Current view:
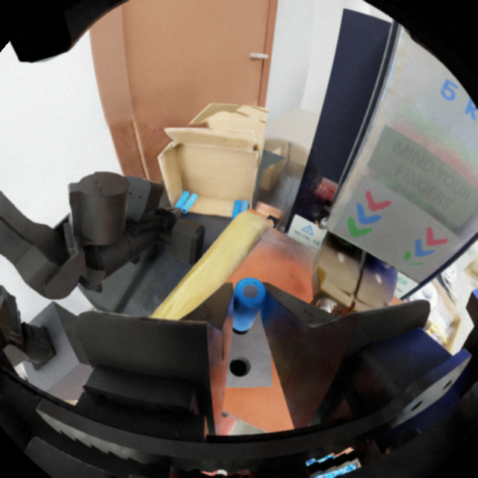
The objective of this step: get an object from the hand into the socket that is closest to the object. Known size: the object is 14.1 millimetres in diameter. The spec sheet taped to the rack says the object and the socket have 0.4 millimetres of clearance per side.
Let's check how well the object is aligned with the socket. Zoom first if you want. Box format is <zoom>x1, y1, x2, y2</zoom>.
<zoom>190, 270, 290, 370</zoom>
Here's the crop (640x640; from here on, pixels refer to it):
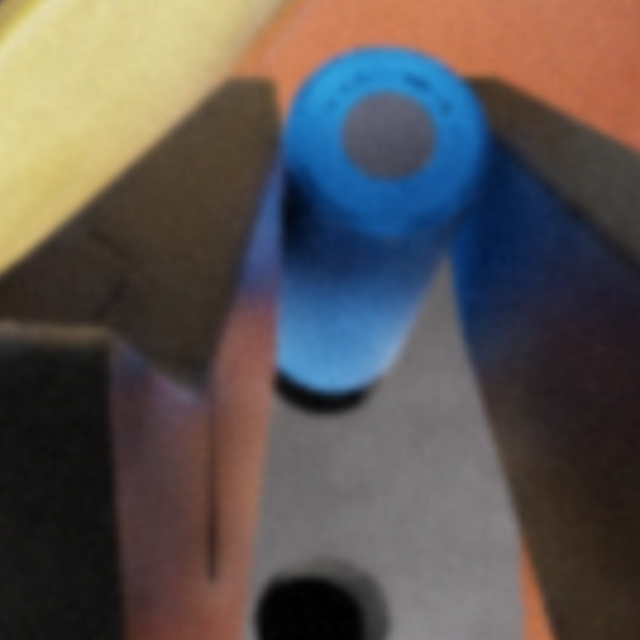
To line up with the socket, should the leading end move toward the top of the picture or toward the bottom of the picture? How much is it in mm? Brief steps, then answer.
Leading end at (332, 326), socket at (324, 353)
Gap along the axis ≈ 23.3 mm
Pushed straight in, it lands at (318, 376)
Its miss has a component of 23.3 px toward the bottom of the picture
Scale that way ≈ 8.14 px/mm
Offset = 23.3 / 8.14 = 2.9 mm
So: 2.9 mm up
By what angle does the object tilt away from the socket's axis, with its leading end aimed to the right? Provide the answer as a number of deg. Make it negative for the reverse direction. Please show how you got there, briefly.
Leading end at (332, 326)
50 mm back along its center line: (389, 133)
If it were straight, that would be at (385, 134)
The difference has a component of 3.8 px to the right
At about 14.77 px/mm, that's 3.8 / 14.77 = 0.3 mm
Its rear end leans asin(0.3 / 50) = 0° that way
So: 0
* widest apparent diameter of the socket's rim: 128 px
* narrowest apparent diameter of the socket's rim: 120 px
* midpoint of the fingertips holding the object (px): (346, 141)
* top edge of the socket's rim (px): (323, 293)
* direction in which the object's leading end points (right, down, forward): [-0.06, 0.61, 0.79]
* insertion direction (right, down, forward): [-0.06, 0.61, 0.79]
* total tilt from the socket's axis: 0 degrees
